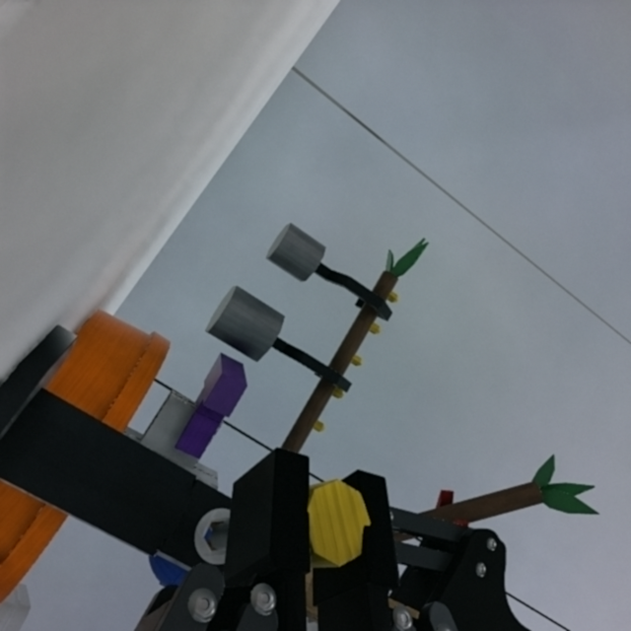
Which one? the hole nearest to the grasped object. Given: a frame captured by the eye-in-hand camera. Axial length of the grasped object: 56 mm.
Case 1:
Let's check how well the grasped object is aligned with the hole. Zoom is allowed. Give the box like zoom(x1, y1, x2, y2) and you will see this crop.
zoom(160, 470, 260, 570)
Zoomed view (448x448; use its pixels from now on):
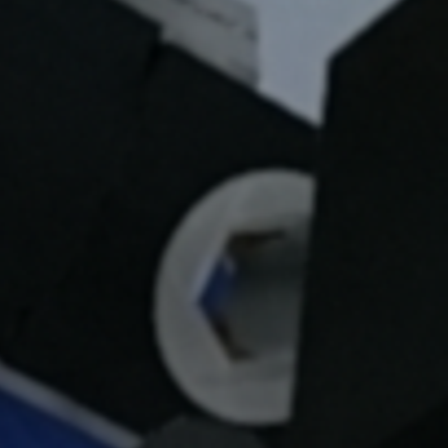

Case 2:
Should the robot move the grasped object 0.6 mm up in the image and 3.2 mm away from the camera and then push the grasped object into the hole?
Not yet. Swing the grasped object's tail end 5 degrees down in the image and 3 degrees towards the camera, pivoting on its leading end. Then make that move, and guide it straight in.
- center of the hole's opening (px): (269, 295)
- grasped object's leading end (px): (245, 303)
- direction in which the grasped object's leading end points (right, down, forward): [-0.54, 0.36, 0.76]
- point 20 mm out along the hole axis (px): (396, 310)

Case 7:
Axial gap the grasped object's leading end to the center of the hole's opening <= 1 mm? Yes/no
no
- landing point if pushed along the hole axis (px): (218, 299)
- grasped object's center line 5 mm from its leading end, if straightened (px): (275, 307)
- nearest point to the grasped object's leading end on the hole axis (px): (297, 298)
